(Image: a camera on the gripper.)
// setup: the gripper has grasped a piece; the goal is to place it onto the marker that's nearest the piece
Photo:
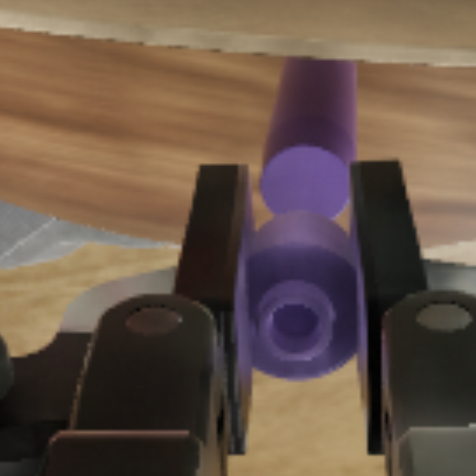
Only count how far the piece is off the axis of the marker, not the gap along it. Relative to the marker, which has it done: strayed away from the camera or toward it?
toward
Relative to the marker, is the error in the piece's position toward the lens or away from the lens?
Toward the lens
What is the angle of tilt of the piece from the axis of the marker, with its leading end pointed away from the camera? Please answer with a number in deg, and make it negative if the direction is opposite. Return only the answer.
11
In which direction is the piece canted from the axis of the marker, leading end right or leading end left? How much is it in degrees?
0°
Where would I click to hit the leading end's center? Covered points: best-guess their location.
[301, 263]
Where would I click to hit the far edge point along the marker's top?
[303, 228]
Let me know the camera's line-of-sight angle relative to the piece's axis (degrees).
17°
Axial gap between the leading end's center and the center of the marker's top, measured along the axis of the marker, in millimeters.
31.8 mm
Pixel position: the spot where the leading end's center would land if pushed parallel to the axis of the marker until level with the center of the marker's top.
[306, 174]
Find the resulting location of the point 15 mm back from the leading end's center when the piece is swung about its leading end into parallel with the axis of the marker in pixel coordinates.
[298, 318]
